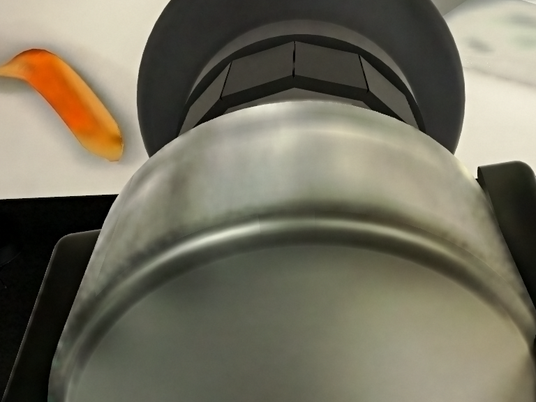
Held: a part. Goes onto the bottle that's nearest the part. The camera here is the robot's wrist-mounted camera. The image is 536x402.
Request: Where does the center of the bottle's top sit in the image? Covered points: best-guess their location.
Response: x=301, y=211
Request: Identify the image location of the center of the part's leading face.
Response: x=303, y=285
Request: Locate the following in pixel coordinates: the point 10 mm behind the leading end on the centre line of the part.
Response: x=305, y=339
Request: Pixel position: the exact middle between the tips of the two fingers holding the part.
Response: x=306, y=239
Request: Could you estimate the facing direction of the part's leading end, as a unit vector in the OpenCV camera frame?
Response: [-0.08, -0.44, 0.90]
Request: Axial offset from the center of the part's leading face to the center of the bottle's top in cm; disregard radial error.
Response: 2.81 cm
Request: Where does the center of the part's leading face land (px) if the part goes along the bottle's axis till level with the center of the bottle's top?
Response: x=304, y=193
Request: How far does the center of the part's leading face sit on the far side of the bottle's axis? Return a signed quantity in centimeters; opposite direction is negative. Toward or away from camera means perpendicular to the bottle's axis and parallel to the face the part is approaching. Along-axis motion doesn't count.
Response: -0.30
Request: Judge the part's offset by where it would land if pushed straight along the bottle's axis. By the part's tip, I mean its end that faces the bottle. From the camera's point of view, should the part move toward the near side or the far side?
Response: Toward the far side.
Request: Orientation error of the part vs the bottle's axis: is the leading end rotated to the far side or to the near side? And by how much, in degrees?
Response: 6 degrees to the near side
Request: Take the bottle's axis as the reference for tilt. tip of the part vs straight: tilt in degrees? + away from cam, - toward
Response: -6°
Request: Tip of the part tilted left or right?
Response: Left
